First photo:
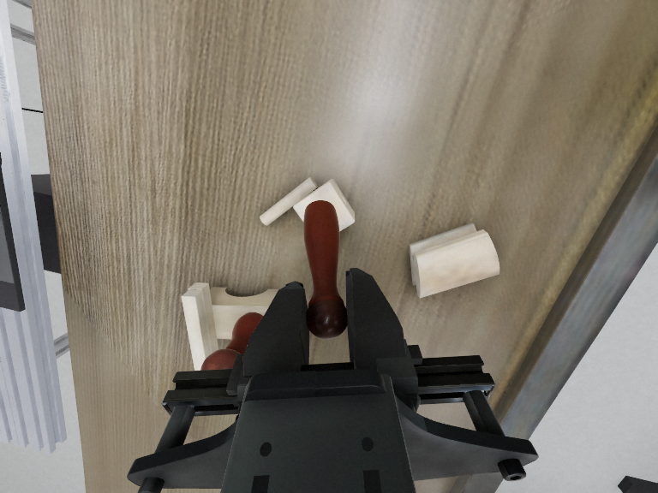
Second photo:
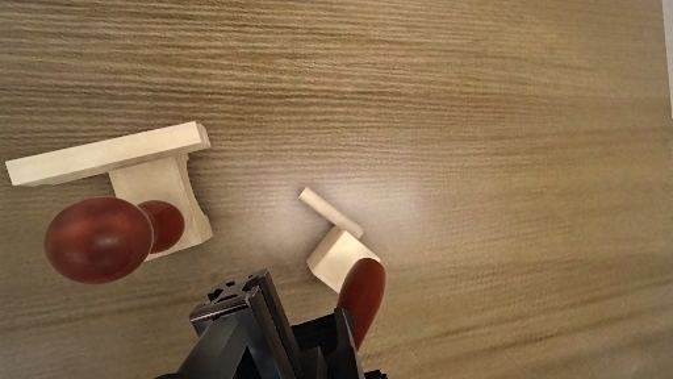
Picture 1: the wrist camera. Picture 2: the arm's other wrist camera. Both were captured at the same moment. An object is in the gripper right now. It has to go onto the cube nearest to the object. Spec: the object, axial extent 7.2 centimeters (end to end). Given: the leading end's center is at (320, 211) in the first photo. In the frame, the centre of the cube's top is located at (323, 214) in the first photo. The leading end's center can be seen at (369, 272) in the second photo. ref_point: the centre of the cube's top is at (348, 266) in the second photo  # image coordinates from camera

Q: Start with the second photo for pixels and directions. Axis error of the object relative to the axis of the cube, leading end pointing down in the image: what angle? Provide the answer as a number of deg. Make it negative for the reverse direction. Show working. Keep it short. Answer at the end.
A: Leading end at (369, 272)
20 mm back along its center line: (360, 297)
If it were straight, that would be at (384, 284)
The difference has a component of 13.7 px down in the image
At about 2.32 px/mm, that's 13.7 / 2.32 = 5.9 mm
Its back end leans asin(5.9 / 20) = 17° that way, so its leading end points up in the image
Answer: -17
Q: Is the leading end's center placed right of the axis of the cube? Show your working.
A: Leading end at (369, 272), cube at (348, 266)
Gap along the axis ≈ 19.4 mm
Pushed straight on, it lands at (357, 263)
Its miss has a component of 9.1 px right
Scale that way ≈ 1.68 px/mm
Offset = 9.1 / 1.68 = 5.4 mm
Answer: yes
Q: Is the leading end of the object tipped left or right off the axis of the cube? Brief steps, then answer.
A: Leading end at (369, 272)
20 mm back along its center line: (360, 297)
If it were straight, that would be at (384, 284)
The difference has a component of 21.7 px left
At about 2.17 px/mm, that's 21.7 / 2.17 = 10.0 mm
Its back end leans asin(10.0 / 20) = 30° that way, so its leading end points right
Answer: right
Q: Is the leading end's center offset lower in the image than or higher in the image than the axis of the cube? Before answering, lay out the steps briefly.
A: Leading end at (369, 272), cube at (348, 266)
Gap along the axis ≈ 19.4 mm
Pushed straight on, it lands at (357, 263)
Its miss has a component of 2.4 px up in the image
Scale that way ≈ 1.77 px/mm
Offset = 2.4 / 1.77 = 1.4 mm
Answer: higher
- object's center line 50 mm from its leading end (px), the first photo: (325, 289)
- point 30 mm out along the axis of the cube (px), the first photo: (317, 224)
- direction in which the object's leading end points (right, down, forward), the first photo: [-0.07, -0.79, 0.61]
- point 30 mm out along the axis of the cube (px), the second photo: (365, 282)
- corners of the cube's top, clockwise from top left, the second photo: (345, 229), (382, 260), (350, 303), (312, 272)
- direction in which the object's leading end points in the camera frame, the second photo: [0.30, -0.27, 0.92]
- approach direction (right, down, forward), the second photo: [-0.23, 0.03, 0.97]
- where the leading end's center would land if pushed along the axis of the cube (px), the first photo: (323, 205)
